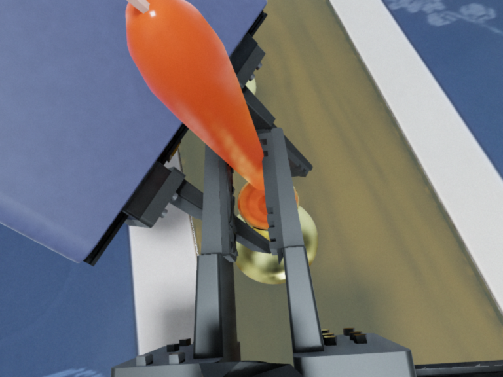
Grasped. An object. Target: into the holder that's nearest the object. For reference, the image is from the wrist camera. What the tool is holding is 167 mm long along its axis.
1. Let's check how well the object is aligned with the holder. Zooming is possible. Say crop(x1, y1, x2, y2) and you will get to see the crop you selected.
crop(210, 130, 340, 260)
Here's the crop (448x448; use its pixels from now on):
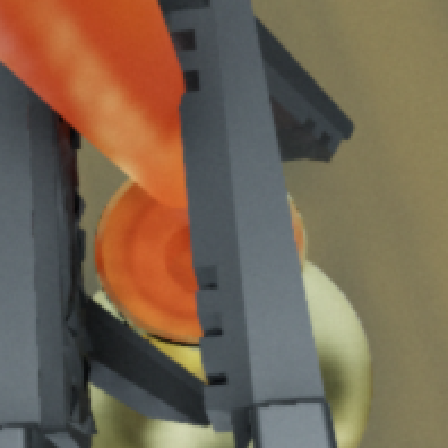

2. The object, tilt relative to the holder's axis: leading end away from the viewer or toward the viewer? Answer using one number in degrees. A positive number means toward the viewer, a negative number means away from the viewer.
-23

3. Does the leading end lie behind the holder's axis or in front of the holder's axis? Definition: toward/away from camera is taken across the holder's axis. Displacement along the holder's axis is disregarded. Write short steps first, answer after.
Leading end at (179, 173), holder at (198, 243)
Gap along the axis ≈ 4.5 mm
Pushed straight in, it lands at (180, 186)
Its miss has a component of 59.6 px away from the viewer
Scale that way ≈ 5.39 px/mm
Offset = 59.6 / 5.39 = 11.1 mm
Final answer: behind

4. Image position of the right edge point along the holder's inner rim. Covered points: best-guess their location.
(291, 229)

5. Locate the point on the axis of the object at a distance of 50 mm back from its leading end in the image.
(154, 137)

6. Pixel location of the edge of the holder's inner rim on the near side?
(211, 331)

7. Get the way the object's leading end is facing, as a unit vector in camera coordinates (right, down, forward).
[0.09, 0.06, 0.99]

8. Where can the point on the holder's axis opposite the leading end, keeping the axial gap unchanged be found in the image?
(196, 232)

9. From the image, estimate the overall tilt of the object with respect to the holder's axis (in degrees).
23 degrees
